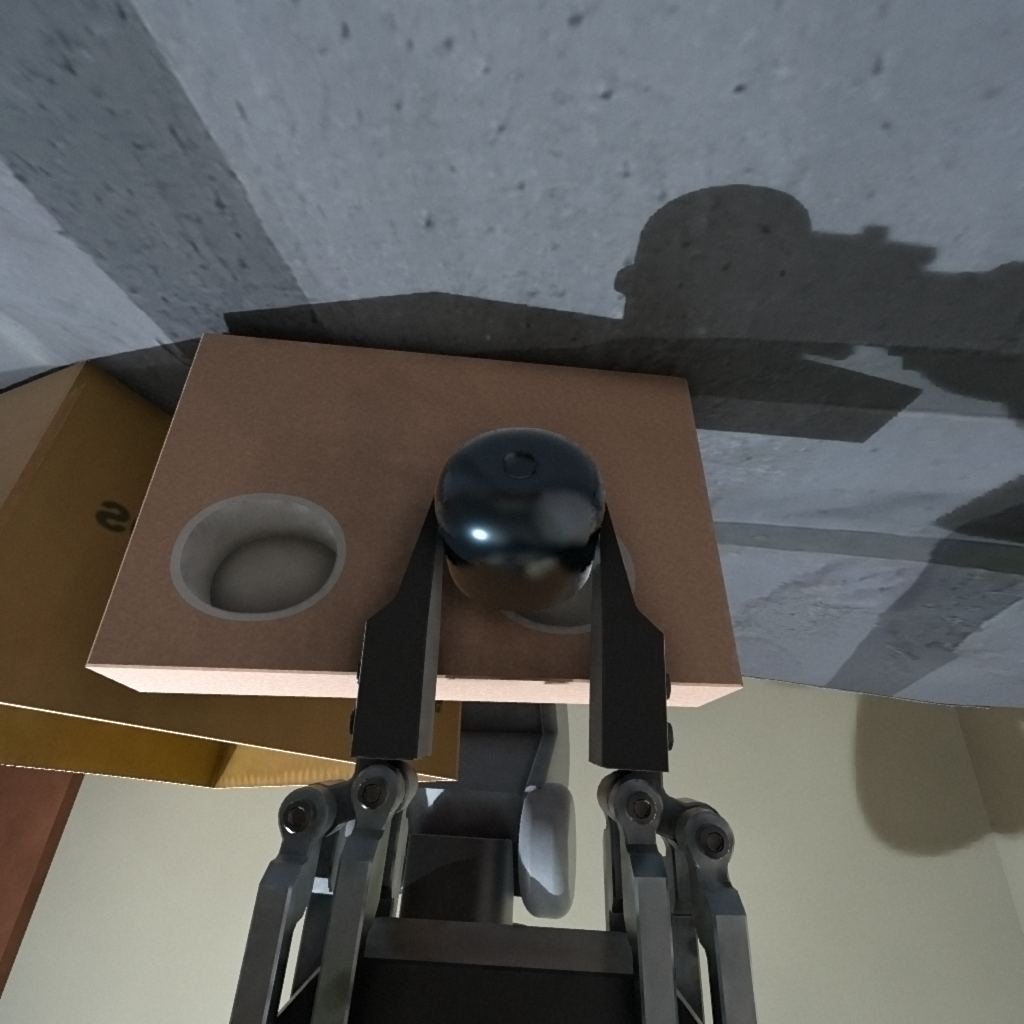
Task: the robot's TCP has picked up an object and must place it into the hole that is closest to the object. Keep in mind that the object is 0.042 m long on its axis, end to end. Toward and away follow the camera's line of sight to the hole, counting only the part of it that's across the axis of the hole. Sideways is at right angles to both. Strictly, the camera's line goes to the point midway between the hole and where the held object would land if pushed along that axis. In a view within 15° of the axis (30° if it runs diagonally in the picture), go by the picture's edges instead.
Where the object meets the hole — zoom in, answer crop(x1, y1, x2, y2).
crop(340, 360, 690, 710)
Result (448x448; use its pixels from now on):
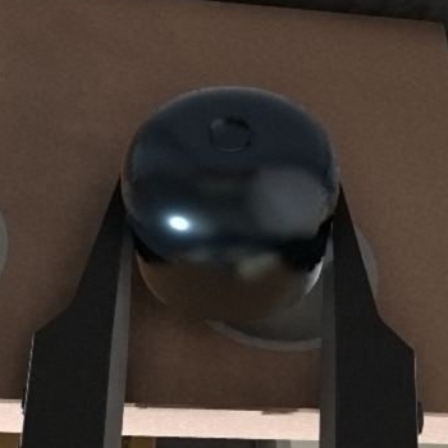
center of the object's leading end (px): (230, 248)
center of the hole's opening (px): (280, 268)
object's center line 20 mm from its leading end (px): (230, 201)
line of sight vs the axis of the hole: 26°
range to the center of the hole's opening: 15.8 cm
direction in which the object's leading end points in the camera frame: [0.01, 0.49, 0.87]
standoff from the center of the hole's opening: 8 mm
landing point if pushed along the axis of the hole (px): (225, 263)
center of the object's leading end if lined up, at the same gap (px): (288, 253)
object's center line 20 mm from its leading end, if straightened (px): (245, 203)

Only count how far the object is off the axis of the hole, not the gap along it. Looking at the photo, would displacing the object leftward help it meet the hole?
No

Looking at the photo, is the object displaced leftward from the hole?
Yes

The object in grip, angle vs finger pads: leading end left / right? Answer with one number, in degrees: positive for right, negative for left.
1

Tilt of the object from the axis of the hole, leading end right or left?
right

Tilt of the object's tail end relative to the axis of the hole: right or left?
left
